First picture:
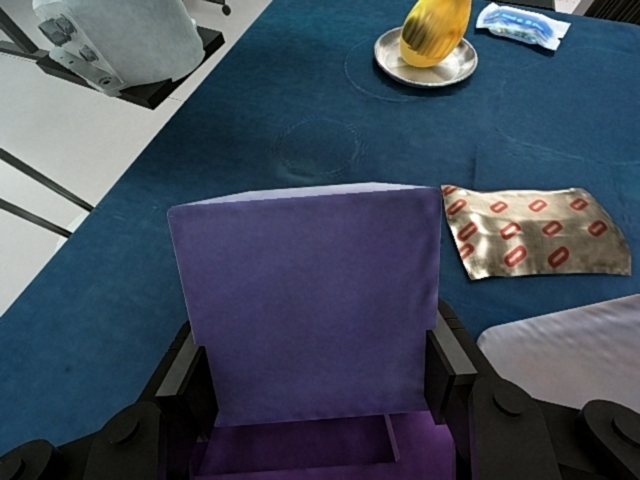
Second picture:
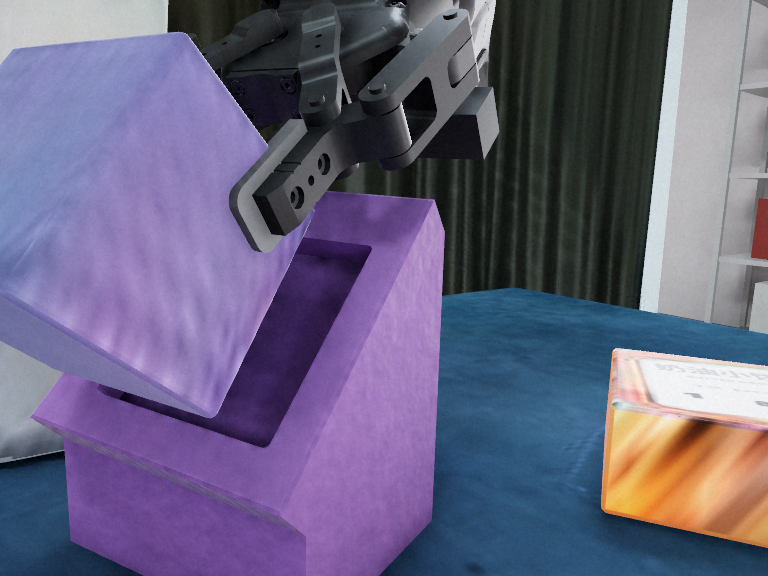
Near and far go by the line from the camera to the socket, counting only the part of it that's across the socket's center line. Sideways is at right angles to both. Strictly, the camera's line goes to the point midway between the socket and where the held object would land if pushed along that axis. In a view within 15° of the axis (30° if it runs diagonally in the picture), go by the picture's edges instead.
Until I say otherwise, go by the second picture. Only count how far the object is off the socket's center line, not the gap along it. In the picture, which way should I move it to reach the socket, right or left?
right
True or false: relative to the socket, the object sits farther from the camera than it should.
True
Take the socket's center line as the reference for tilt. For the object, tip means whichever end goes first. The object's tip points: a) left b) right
b
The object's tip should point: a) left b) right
a
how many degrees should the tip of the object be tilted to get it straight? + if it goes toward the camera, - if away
+2°
